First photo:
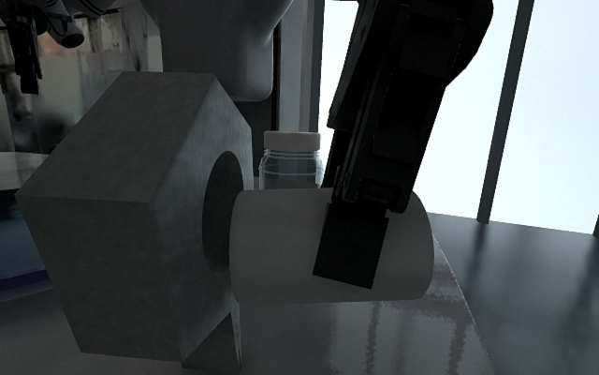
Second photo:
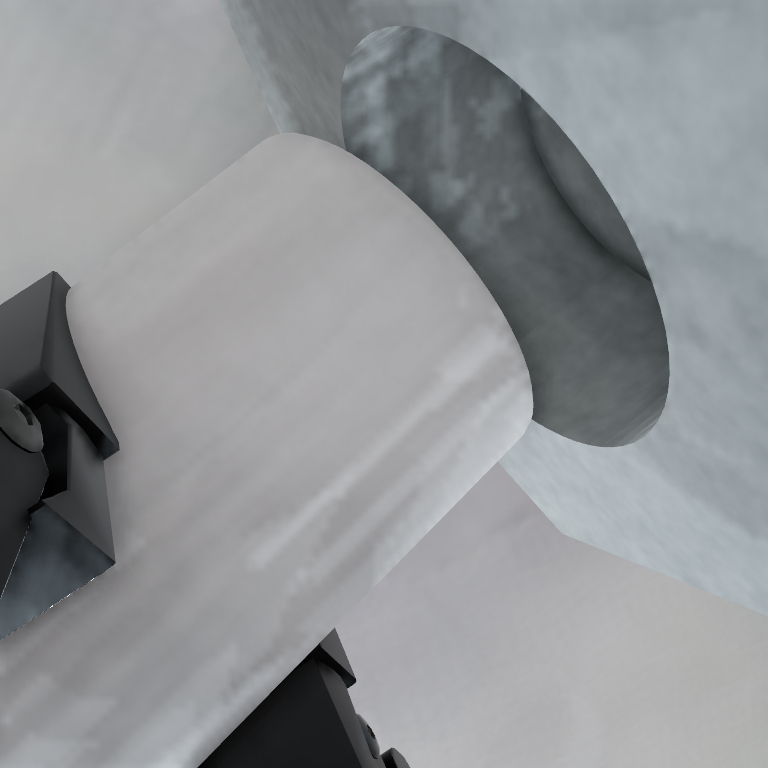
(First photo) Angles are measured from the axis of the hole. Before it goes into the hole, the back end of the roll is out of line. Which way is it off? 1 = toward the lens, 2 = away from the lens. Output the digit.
2

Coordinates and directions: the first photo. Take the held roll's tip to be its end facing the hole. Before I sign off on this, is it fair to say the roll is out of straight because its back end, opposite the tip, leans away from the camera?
Yes

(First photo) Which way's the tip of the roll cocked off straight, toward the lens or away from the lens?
Toward

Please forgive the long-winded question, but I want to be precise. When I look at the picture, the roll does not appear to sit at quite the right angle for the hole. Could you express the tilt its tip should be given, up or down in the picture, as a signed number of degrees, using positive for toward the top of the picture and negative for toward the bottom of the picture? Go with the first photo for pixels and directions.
+5°

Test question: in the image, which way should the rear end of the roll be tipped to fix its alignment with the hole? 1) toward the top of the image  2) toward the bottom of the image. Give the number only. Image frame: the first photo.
2

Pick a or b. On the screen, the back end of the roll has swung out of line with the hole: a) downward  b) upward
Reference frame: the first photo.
b

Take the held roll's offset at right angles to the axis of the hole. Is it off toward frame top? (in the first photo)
No

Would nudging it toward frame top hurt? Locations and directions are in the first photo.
No

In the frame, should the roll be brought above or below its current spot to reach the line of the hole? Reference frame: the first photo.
Above

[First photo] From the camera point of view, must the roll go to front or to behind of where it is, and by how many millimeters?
To front, 6 mm

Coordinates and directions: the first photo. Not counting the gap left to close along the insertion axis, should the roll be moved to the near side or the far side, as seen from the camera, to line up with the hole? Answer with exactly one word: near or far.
near

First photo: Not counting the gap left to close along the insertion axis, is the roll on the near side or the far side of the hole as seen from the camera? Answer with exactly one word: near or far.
far
